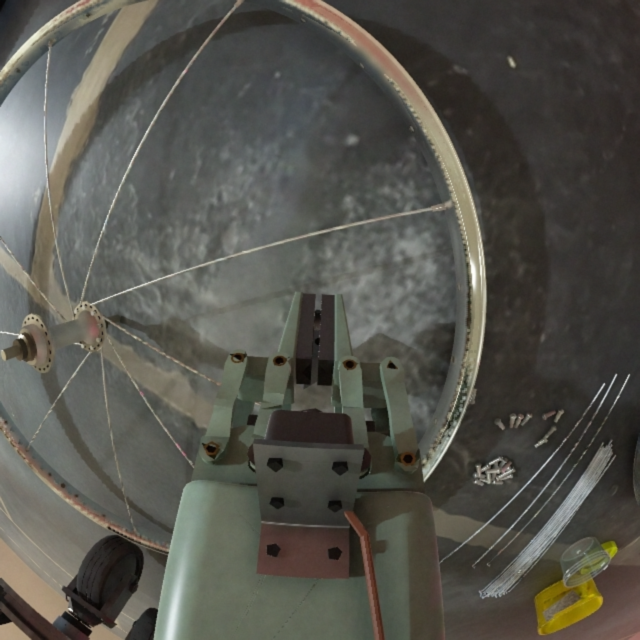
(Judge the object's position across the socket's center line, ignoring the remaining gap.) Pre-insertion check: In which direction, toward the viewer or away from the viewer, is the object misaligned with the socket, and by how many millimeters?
Away from the viewer, 4 mm
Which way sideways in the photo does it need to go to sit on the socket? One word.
right
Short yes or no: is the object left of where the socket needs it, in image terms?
Yes
